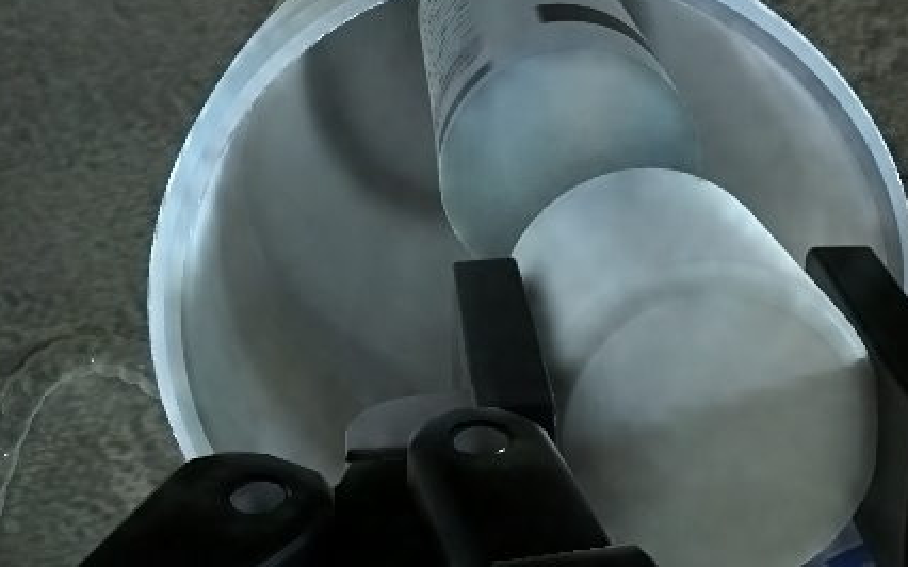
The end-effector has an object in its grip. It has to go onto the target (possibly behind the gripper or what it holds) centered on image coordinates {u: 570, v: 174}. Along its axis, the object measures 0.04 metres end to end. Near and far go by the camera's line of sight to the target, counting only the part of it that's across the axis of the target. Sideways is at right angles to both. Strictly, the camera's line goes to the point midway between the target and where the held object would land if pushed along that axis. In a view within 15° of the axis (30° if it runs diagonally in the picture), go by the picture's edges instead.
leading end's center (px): x=640, y=305
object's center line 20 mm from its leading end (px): x=671, y=364
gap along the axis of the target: 19.4 mm
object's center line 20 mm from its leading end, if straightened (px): x=672, y=389
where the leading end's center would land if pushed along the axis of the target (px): x=615, y=239
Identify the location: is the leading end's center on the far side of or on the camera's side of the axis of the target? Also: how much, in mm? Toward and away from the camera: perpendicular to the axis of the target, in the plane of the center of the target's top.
10.9 mm to the far side
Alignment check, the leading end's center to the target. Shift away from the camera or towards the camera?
towards
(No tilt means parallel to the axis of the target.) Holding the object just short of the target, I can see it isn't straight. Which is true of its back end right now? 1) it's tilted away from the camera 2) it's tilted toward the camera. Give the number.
2
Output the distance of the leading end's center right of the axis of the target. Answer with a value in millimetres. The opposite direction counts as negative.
2.6
